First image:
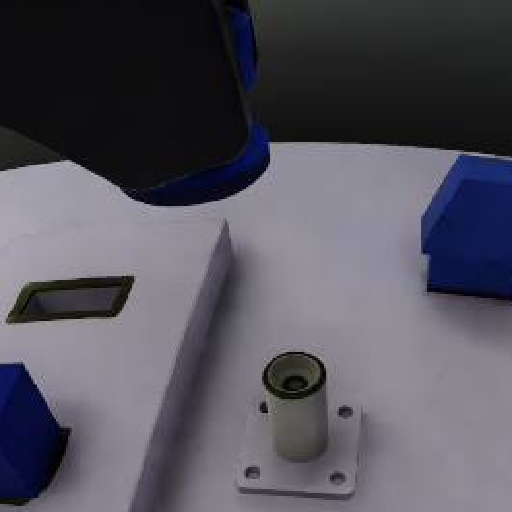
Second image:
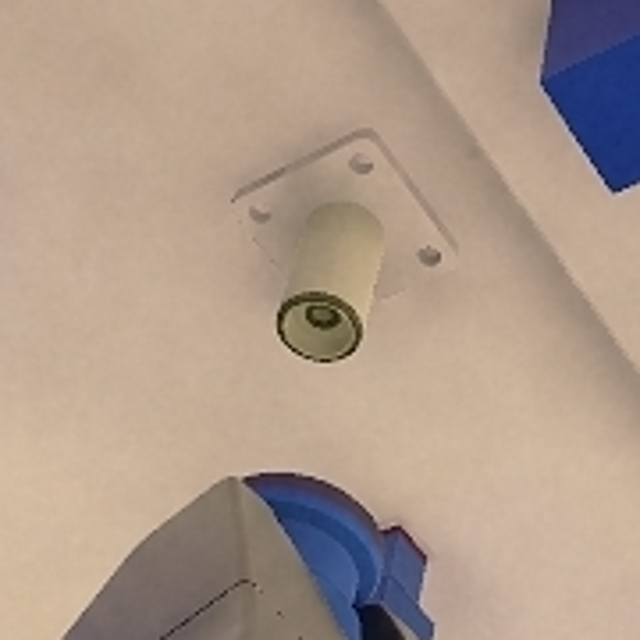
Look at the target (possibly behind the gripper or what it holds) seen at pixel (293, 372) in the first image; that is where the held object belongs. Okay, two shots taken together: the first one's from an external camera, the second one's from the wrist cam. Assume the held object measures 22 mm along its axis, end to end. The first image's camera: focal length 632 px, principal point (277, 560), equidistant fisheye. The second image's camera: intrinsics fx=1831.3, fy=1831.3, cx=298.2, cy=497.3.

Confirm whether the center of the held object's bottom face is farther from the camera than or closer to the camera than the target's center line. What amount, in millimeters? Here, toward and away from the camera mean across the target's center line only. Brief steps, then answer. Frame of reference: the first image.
The first image: leading end at (194, 170), target at (293, 372)
The second image: leading end at (297, 531), target at (318, 330)
Let g be the gap along the axis, d the offset away from the first image's camera, and s the offset to the right in the first image
s ≈ -7.3 mm
In the first image it looks 20.7 mm out along the axis: 0.69 g + 0.73 d + 0.05 s = 20.7
In the second image it looks 2.5 mm across the axis (right is positive): 0.88 d - 0.48 s = 2.5
Solving: g = 31.7 mm, d = -1.1 mm
So: 1.1 mm closer
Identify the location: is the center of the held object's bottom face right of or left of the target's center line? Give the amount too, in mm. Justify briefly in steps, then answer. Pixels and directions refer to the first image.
Leading end at (194, 170), target at (293, 372)
Gap along the axis ≈ 31.8 mm
Pushed straight on, it lands at (238, 387)
Its miss has a component of 56.5 px left
Scale that way ≈ 7.71 px/mm
Offset = 56.5 / 7.71 = 7.3 mm
So: 7.3 mm left
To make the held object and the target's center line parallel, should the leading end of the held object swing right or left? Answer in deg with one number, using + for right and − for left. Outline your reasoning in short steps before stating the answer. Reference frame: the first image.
Leading end at (194, 170)
10 mm back along its center line: (176, 77)
If it were straight, that would be at (175, 76)
The difference has a component of 1.1 px right
At about 11.79 px/mm, that's 1.1 / 11.79 = 0.1 mm
Its back end leans asin(0.1 / 10) = 1° that way, so its leading end points left
So: 1
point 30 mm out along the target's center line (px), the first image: (272, 169)
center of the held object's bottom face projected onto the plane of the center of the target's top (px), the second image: (359, 282)
